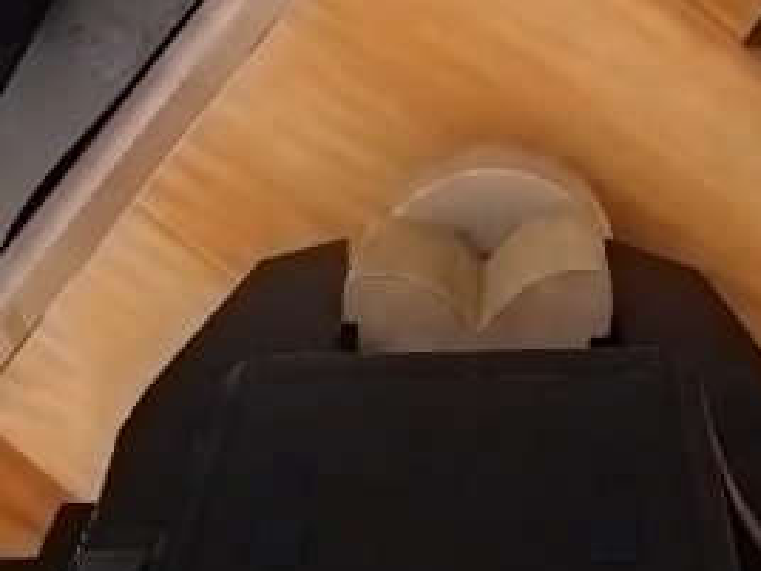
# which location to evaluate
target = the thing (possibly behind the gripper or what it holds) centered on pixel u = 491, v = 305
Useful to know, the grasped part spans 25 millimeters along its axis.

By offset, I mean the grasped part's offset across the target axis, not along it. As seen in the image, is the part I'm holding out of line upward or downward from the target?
downward
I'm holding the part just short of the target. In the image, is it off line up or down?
down
